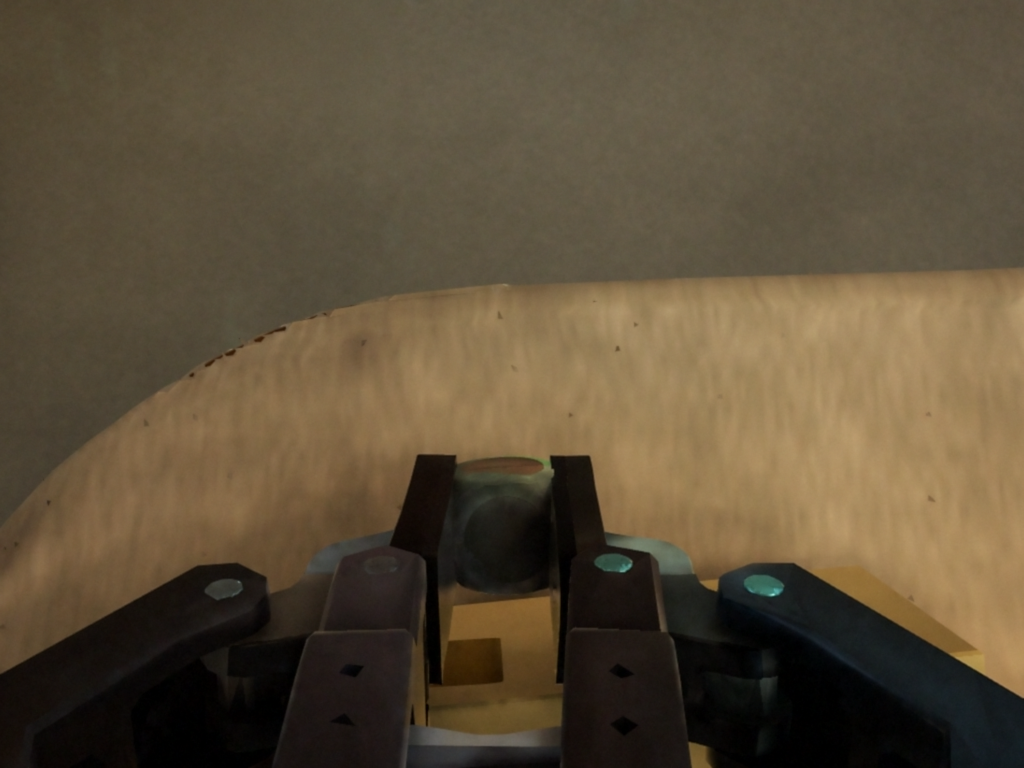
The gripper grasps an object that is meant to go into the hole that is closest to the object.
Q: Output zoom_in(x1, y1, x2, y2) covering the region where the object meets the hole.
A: zoom_in(320, 200, 870, 750)
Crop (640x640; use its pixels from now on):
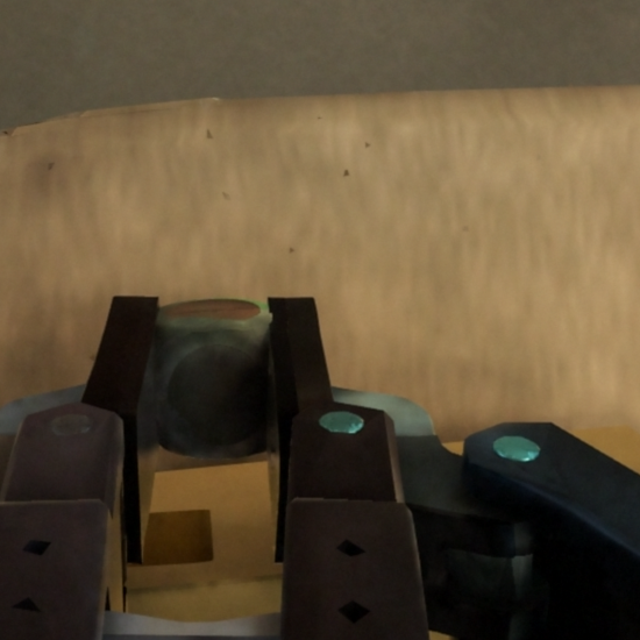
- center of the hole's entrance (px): (136, 538)
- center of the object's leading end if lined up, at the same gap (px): (127, 443)
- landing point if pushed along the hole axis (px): (230, 535)
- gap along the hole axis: 14.3 mm
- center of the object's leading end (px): (221, 438)
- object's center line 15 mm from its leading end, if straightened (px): (211, 335)
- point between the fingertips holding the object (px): (218, 356)
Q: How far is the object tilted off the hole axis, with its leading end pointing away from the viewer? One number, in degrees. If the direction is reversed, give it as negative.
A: +5
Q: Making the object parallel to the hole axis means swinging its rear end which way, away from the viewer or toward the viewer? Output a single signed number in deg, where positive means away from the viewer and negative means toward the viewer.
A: +5
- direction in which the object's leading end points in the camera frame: [0.09, 0.98, 0.18]
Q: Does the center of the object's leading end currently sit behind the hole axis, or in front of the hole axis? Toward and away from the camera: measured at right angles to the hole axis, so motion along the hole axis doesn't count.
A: in front
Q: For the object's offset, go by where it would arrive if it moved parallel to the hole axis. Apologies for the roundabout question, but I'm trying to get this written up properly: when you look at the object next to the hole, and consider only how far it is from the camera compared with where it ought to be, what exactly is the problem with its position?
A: It's too close to the camera
